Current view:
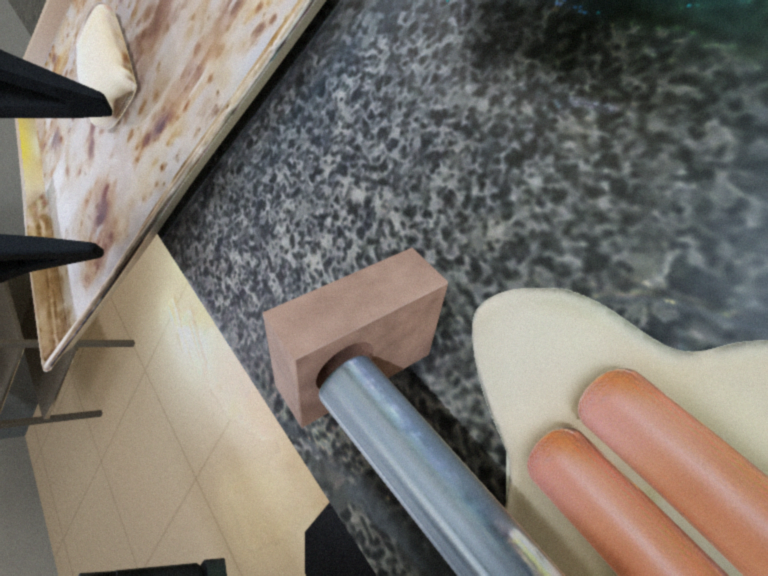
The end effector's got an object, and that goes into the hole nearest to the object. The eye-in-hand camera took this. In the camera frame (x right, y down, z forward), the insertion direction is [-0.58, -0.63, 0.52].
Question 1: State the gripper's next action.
Swing the object's rear end 3 deg left and 4 deg closer to the camera, pivoting on its leading end. Shift the object 2.7 mm right. Then push it straight in.
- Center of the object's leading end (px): (344, 377)
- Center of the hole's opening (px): (345, 366)
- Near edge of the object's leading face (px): (336, 367)
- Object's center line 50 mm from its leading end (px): (438, 489)
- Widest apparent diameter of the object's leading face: 65 px
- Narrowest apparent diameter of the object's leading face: 24 px
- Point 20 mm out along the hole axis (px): (376, 407)
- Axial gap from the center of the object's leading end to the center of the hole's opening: 3.2 mm
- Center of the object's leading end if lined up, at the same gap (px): (350, 373)
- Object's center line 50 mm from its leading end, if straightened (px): (429, 494)
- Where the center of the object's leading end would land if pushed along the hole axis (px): (339, 371)
